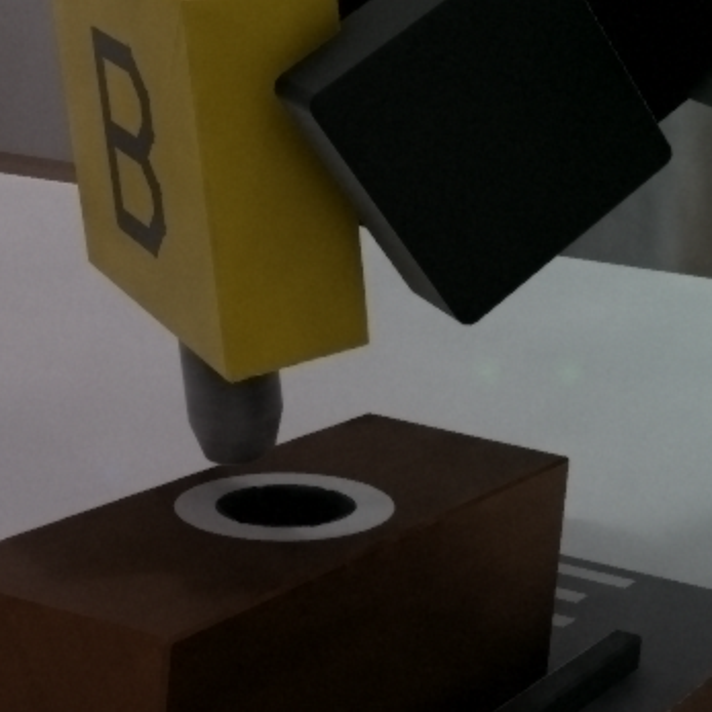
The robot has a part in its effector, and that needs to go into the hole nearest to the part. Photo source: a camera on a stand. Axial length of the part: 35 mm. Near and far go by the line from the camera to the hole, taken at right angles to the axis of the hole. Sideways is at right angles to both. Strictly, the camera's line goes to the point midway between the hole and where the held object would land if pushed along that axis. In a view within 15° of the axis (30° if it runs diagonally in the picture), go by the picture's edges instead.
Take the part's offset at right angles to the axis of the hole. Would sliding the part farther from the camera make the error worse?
Yes

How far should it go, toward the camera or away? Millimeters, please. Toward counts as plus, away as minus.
+2 mm

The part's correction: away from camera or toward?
Toward the camera.

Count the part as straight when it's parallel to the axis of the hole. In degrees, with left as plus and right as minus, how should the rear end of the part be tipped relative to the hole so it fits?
-10°

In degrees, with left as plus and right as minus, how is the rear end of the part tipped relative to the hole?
+10°

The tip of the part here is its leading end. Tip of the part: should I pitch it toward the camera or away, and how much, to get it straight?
Toward, 9°

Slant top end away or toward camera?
away

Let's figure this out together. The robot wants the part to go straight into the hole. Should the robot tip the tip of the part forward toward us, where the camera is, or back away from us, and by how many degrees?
Forward toward us, 9 degrees.

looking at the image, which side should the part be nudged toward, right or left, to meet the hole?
right
